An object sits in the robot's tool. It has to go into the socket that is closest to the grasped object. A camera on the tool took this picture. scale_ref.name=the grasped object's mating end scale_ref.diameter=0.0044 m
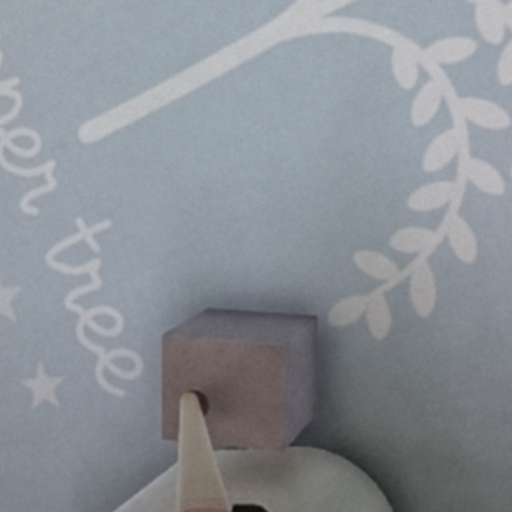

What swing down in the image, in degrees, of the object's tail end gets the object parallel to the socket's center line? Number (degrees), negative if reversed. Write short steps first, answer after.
Leading end at (189, 401)
50 mm back along its center line: (192, 424)
If it were straight, that would be at (94, 475)
The difference has a component of 53.5 px up in the image
At about 5.25 px/mm, that's 53.5 / 5.25 = 10.2 mm
Its tail end leans asin(10.2 / 50) = 12° that way, so its leading end points down in the image
Answer: 12
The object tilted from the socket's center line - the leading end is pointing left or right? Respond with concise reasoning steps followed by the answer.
Leading end at (189, 401)
50 mm back along its center line: (192, 424)
If it were straight, that would be at (94, 475)
The difference has a component of 88.8 px right
At about 4.92 px/mm, that's 88.8 / 4.92 = 18.0 mm
Its tail end leans asin(18.0 / 50) = 21° that way, so its leading end points left
Answer: left
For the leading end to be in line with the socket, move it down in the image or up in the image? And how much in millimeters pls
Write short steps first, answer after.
Leading end at (189, 401), socket at (195, 404)
Gap along the axis ≈ 3.8 mm
Pushed straight in, it lands at (195, 396)
Its miss has a component of 7.8 px up in the image
Scale that way ≈ 4.19 px/mm
Offset = 7.8 / 4.19 = 1.9 mm
Answer: down, 1.9 mm
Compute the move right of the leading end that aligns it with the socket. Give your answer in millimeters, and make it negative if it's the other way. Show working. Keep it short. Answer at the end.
Leading end at (189, 401), socket at (195, 404)
Gap along the axis ≈ 3.8 mm
Pushed straight in, it lands at (195, 396)
Its miss has a component of 0.1 px left
Scale that way ≈ 3.98 px/mm
Offset = 0.1 / 3.98 = 0.0 mm
Answer: 0.0
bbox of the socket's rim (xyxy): [181, 390, 208, 418]
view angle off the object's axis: 5°
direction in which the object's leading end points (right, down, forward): [-0.08, 0.17, 0.98]
